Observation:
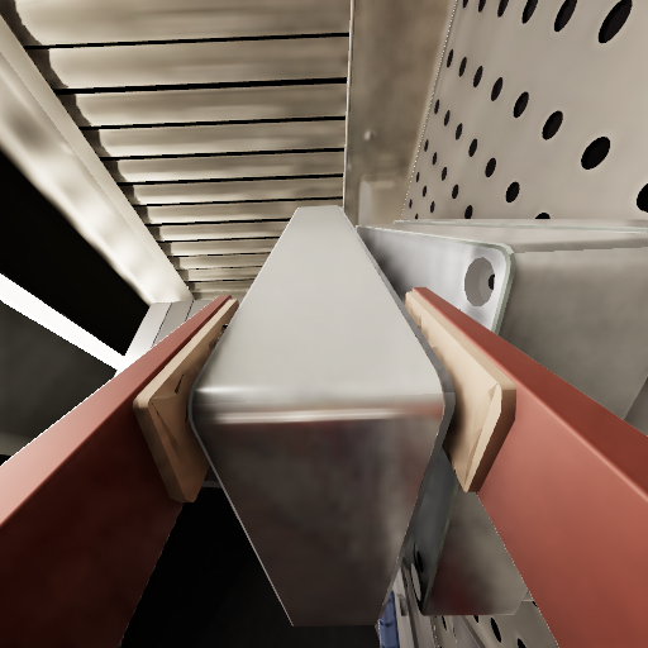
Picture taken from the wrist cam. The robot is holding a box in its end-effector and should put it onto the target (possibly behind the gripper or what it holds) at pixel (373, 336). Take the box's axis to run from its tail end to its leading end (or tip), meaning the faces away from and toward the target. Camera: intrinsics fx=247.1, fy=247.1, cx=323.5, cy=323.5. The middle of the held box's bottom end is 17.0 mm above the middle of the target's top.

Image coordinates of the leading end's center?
(353, 340)
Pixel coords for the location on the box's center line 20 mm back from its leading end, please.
(326, 341)
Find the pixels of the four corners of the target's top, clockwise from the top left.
(354, 225), (517, 244), (421, 622), (353, 349)
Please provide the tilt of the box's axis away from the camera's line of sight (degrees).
84°
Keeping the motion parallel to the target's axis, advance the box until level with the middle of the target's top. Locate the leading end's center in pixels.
(376, 339)
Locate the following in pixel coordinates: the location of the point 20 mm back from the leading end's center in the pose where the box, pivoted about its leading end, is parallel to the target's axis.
(326, 341)
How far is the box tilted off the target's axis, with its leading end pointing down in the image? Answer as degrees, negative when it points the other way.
-1
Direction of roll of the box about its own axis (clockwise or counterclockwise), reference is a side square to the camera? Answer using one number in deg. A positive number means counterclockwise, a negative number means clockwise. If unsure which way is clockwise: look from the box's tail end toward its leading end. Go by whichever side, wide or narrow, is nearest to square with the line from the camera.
-36
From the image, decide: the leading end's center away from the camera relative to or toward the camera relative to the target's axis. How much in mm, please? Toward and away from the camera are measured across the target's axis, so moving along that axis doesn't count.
Can't tell exactly from this view: probably between 23.0 mm toward and 2.0 mm toward. I'd look again from closer, or from another side.
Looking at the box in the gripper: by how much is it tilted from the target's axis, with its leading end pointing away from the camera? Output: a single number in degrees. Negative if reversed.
0
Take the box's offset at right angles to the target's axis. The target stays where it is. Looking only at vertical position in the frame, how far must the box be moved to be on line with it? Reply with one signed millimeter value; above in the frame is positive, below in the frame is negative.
+2.6 mm
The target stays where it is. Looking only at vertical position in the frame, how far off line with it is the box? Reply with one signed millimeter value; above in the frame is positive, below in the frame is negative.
-2.6 mm
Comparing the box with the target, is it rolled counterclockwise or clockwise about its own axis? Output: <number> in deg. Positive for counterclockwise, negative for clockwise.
-9
